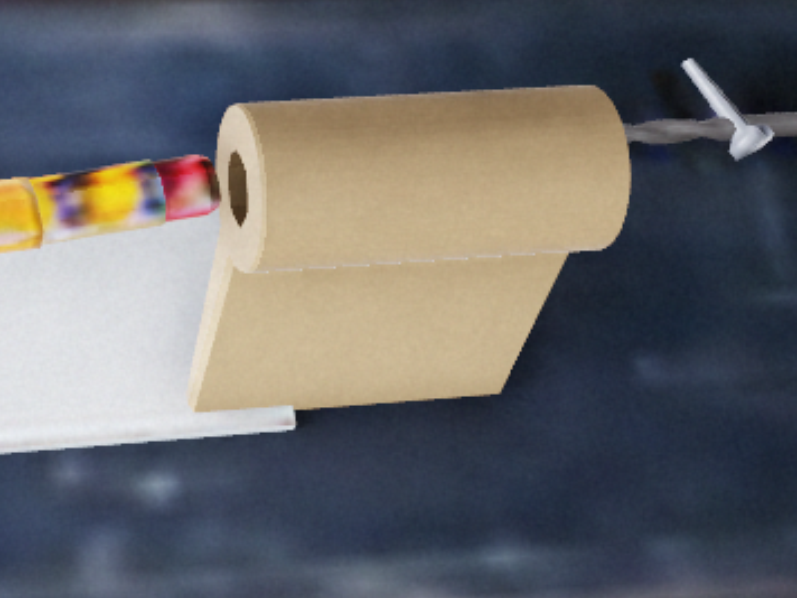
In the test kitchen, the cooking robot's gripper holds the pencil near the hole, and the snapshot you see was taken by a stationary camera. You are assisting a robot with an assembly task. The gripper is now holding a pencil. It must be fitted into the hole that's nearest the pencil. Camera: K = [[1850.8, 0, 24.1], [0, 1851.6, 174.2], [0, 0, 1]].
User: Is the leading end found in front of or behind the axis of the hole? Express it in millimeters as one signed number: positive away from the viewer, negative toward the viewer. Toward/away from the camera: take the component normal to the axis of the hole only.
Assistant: 0.5
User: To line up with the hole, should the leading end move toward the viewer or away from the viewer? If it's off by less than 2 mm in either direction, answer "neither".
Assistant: neither
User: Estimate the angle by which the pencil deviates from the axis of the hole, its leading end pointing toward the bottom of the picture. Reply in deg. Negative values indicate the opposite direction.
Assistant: -5
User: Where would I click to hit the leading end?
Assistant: [214, 183]
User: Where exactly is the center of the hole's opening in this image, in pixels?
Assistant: [237, 188]
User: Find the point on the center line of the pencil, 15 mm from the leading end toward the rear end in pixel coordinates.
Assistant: [95, 200]
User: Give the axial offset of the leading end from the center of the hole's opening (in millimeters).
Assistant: 2.8
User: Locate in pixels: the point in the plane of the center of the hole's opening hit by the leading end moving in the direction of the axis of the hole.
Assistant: [236, 182]
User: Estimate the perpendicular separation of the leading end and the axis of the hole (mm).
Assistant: 0.9
